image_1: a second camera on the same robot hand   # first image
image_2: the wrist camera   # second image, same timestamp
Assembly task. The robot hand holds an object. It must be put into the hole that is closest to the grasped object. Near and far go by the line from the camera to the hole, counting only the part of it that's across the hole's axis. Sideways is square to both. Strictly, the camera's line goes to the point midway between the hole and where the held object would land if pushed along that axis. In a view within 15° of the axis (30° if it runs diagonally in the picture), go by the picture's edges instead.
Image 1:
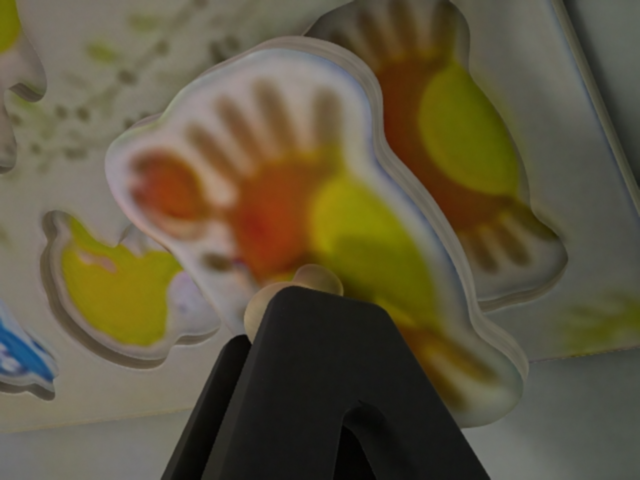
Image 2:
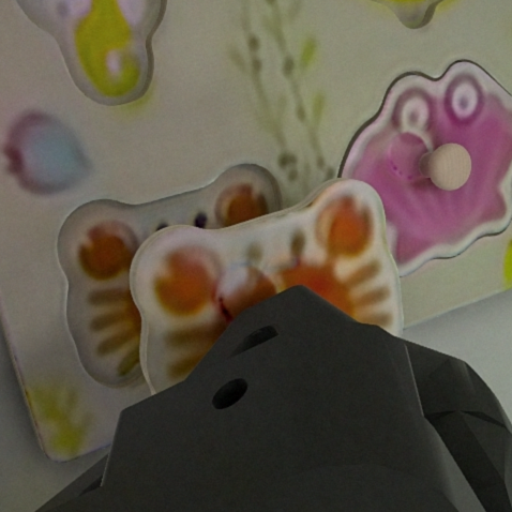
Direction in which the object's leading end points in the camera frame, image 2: [-0.45, -0.21, 0.87]
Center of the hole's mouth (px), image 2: [186, 273]
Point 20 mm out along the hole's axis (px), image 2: [225, 289]
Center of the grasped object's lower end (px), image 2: [271, 304]
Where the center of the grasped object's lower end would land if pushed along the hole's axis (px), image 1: [395, 155]
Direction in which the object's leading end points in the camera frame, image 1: [0.39, -0.57, 0.73]
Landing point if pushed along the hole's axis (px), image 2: [203, 276]
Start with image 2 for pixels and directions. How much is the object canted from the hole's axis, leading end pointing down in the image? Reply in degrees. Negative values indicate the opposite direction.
-1
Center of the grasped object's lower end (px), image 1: [315, 264]
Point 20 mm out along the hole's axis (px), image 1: [352, 243]
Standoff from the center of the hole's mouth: 32 mm
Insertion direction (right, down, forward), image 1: [0.41, -0.54, 0.73]
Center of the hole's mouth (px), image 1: [396, 179]
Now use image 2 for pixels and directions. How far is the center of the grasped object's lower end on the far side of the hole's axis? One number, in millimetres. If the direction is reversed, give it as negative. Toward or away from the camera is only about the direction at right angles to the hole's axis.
4
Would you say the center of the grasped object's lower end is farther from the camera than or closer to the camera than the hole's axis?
Farther
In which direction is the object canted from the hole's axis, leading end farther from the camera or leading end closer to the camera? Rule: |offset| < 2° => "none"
none
